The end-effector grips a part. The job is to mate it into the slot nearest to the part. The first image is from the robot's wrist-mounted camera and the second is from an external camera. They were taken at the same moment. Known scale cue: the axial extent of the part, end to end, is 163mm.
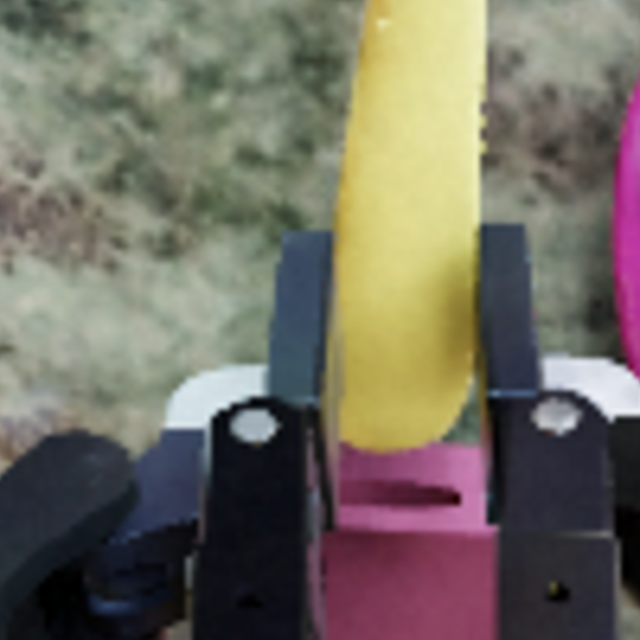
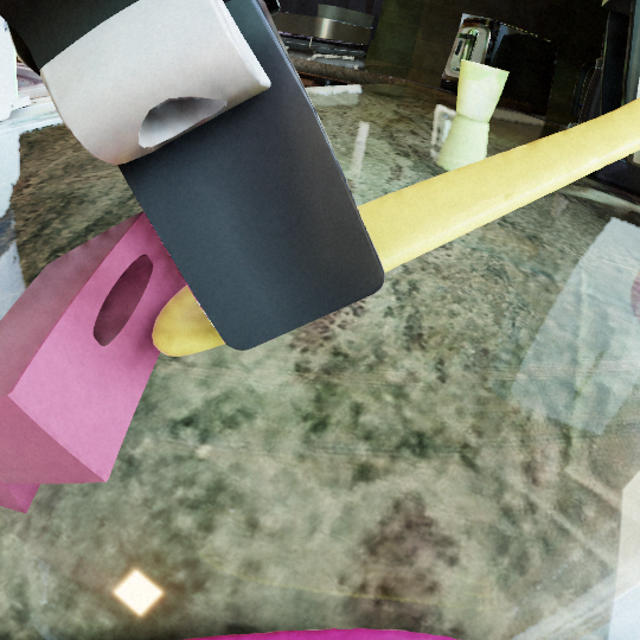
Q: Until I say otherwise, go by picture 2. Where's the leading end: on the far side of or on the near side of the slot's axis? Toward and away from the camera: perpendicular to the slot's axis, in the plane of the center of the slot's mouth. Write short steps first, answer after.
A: Picture 2: leading end at (156, 328), slot at (125, 295)
Picture 1: leading end at (391, 448), slot at (382, 494)
Let g be the gap along the axis, d the offset away from picture 2's camera, and s the offset downward in picture 2
s ≈ 7.3 mm
In picture 2 it looks 2.9 mm out along the axis: 0.74 g + 0.67 d - 0.04 s = 2.9
In picture 1 it looks -0.1 mm across the axis (right is positive): -0.97 d + 0.24 s = -0.1
Solving: g = 2.6 mm, d = 1.9 mm
Answer: Far side
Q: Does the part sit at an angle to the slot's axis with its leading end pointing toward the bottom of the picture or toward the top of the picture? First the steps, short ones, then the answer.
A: Leading end at (156, 328)
50 mm back along its center line: (424, 209)
If it were straight, that would be at (433, 231)
The difference has a component of 22.8 px toward the top of the picture
At about 6.84 px/mm, that's 22.8 / 6.84 = 3.3 mm
Its rear end leans asin(3.3 / 50) = 4° that way, so its leading end points toward the bottom of the picture
Answer: Down
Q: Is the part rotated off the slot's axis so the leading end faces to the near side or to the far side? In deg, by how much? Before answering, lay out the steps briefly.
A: If it were straight, the part would be seen about 50° from end-on
It's seen about 56° from end-on
Its rear end leans 56 - 50 = 6° to the far side, so its leading end points to the near side
Answer: Near side, 6°
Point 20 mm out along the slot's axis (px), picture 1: (404, 391)
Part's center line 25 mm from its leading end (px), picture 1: (395, 316)
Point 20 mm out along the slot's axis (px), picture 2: (213, 259)
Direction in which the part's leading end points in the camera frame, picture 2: [-0.91, 0.40, 0.08]
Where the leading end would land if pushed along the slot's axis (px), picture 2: (146, 332)
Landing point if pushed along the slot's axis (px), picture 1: (388, 461)
